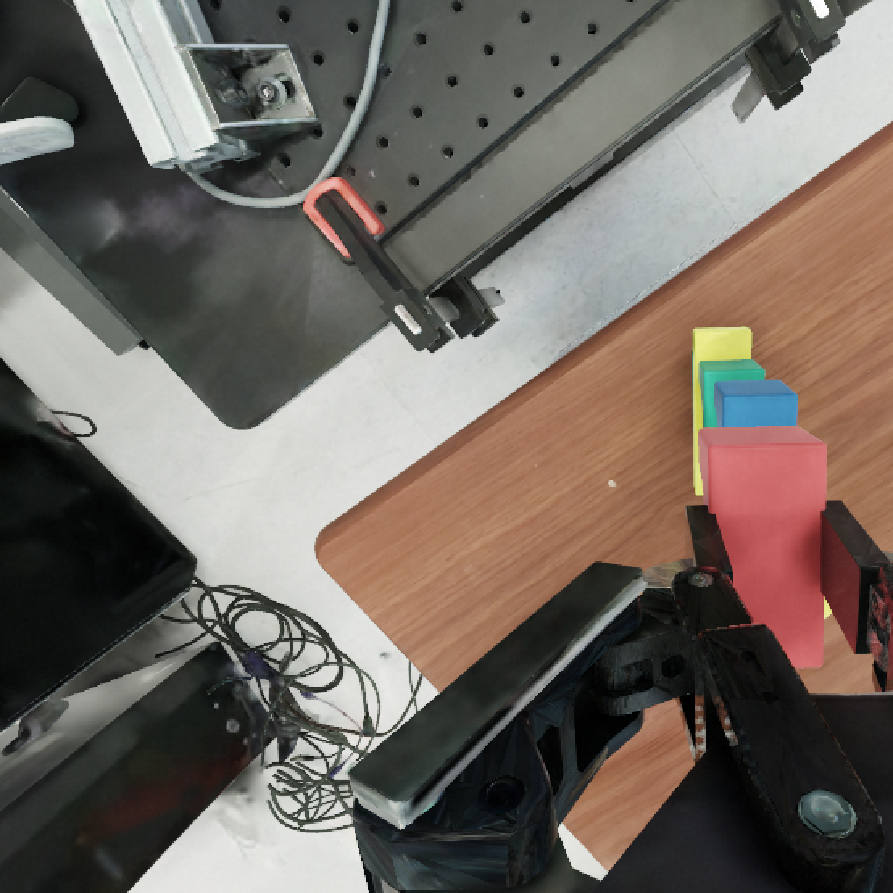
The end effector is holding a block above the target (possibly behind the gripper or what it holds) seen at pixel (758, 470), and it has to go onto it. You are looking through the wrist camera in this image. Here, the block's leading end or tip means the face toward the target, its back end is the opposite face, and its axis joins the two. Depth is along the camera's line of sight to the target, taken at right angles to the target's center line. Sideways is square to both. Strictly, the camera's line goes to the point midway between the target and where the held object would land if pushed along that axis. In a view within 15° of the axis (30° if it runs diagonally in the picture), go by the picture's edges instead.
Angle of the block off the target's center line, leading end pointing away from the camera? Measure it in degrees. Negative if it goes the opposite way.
6
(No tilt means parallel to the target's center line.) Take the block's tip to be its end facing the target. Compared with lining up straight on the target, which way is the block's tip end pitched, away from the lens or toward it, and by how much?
Away from the lens, 6°
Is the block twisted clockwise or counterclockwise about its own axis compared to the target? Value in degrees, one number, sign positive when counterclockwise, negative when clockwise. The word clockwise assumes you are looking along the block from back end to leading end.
0
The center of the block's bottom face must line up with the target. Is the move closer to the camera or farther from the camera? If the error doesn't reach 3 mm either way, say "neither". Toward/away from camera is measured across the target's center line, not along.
farther
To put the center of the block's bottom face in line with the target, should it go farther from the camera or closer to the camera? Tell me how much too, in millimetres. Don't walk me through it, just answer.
9.8 mm farther
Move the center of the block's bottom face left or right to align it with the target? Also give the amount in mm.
11.3 mm right
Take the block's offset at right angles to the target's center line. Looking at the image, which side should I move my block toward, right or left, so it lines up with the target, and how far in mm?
Right, 11.3 mm
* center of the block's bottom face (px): [748, 525]
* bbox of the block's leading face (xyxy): [697, 424, 798, 620]
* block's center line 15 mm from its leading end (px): [757, 541]
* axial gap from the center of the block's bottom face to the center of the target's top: 58.7 mm
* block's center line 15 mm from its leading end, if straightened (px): [757, 547]
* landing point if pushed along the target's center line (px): [722, 461]
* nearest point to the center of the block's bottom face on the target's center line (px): [795, 535]
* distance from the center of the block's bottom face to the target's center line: 15.0 mm
